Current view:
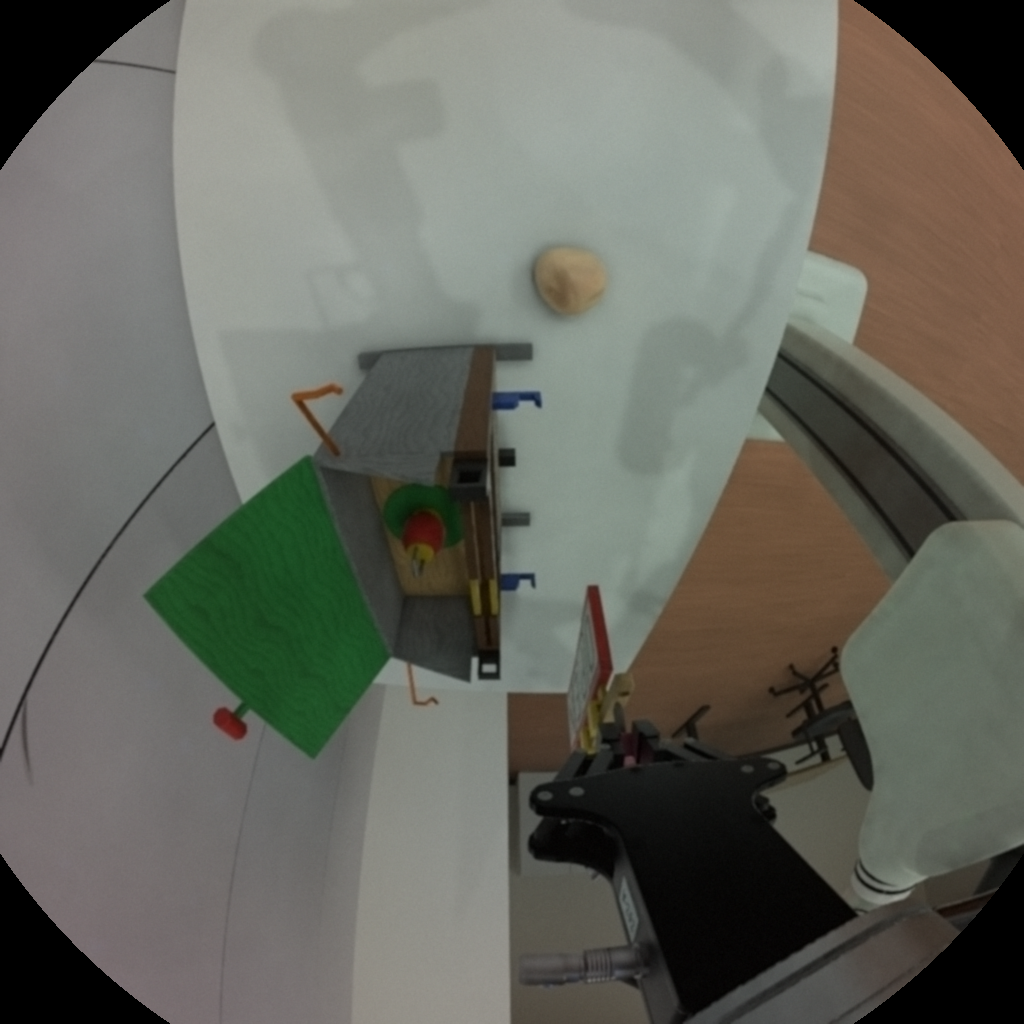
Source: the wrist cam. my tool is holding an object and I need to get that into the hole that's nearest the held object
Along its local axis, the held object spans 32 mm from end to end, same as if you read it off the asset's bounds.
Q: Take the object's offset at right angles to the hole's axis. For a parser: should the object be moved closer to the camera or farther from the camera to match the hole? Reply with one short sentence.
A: It should be moved farther from the camera.
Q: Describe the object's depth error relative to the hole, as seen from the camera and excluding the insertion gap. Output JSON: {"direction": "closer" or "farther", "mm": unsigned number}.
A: {"direction": "closer", "mm": 2}
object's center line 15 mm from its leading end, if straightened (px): [621, 729]
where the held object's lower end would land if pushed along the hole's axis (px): [615, 694]
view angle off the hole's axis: 67 deg
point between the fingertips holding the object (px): [621, 735]
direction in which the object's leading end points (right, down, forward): [0.02, -0.65, 0.76]
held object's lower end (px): [617, 702]
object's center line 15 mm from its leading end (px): [620, 729]
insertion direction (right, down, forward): [-0.01, -0.65, 0.76]
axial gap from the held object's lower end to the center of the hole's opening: 4 mm
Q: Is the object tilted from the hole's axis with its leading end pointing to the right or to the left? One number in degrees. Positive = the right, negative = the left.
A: 1
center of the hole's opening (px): [623, 694]
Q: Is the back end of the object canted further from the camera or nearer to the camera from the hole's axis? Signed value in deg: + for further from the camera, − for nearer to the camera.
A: -1
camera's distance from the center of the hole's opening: 22.2 cm
